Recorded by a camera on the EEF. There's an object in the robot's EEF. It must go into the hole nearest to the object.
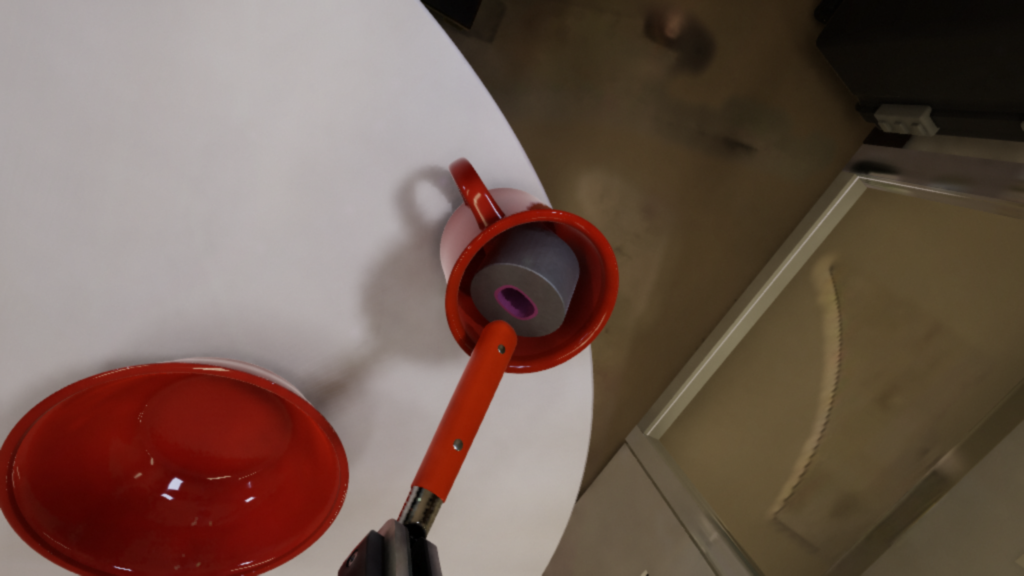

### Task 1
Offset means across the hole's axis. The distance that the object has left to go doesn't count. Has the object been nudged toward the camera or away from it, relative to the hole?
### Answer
Away from it
